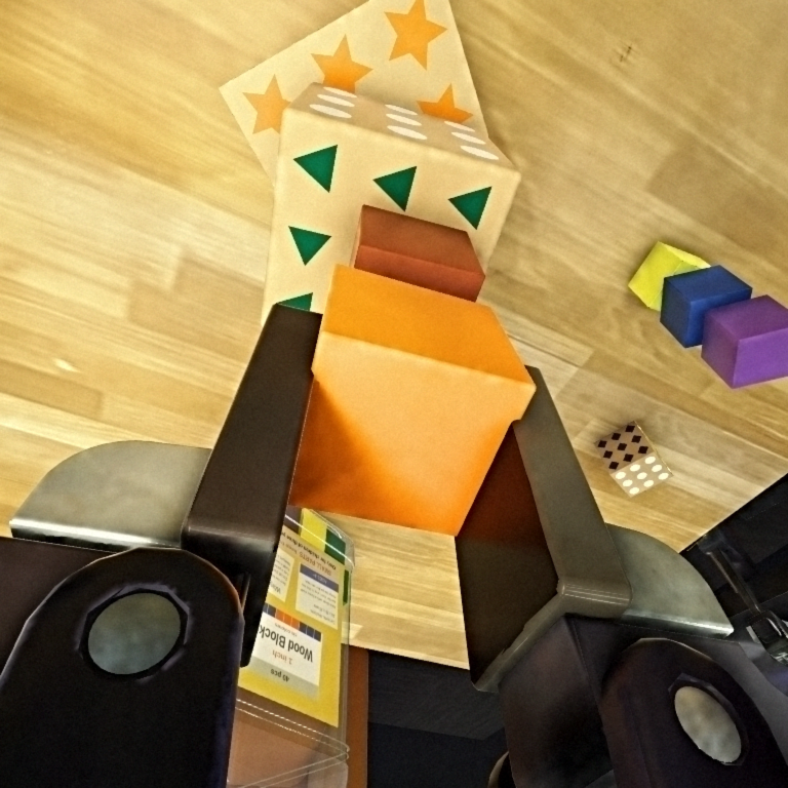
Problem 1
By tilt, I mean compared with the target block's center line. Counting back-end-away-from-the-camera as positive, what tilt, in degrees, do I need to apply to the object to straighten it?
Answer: 5.9 degrees
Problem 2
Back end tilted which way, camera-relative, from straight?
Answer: Toward the camera.
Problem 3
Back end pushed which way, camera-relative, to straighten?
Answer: Away from the camera.
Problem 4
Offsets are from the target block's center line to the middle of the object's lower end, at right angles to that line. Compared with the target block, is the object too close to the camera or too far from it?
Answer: Too close
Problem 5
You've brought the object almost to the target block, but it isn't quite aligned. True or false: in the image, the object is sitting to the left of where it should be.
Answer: True
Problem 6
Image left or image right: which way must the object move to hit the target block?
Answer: Image right
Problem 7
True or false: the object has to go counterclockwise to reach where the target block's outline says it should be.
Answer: True.
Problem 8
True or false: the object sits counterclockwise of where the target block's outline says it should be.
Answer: False.
